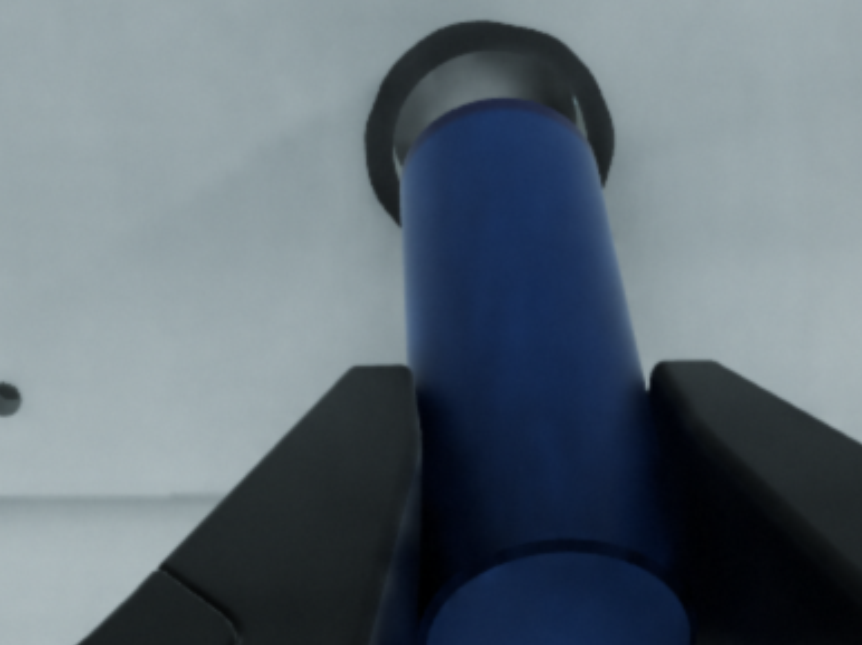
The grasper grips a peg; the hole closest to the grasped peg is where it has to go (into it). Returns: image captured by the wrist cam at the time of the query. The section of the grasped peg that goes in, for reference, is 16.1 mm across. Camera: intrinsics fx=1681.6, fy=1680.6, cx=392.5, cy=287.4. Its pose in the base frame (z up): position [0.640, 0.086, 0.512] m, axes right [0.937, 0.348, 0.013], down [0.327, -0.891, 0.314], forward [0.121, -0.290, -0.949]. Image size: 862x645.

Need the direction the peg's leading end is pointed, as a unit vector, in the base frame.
[-0.11, 0.27, -0.96]
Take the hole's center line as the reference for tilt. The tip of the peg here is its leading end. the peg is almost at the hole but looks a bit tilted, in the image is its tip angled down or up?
its tip is angled up.
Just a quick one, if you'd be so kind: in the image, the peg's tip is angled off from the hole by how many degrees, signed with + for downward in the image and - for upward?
-17°
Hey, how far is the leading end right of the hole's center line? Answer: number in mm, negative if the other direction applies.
-0.2
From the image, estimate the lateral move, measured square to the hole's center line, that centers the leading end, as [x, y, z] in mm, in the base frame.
[0.2, 0.0, 0.0]
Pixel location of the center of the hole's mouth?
(490, 146)
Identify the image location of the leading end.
(498, 181)
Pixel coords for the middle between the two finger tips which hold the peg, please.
(508, 438)
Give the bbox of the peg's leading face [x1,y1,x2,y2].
[399, 94, 596, 261]
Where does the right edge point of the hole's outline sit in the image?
(587, 146)
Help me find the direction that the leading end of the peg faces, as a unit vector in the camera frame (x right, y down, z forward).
[-0.02, -0.58, 0.81]
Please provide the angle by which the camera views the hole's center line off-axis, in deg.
14°
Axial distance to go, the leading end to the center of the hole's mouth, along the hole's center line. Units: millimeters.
Unclear when looking along the axis: about 10 to 25 mm. A look from the side would settle it.
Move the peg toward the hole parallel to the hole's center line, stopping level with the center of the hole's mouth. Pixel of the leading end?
(488, 146)
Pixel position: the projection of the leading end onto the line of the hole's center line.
(500, 182)
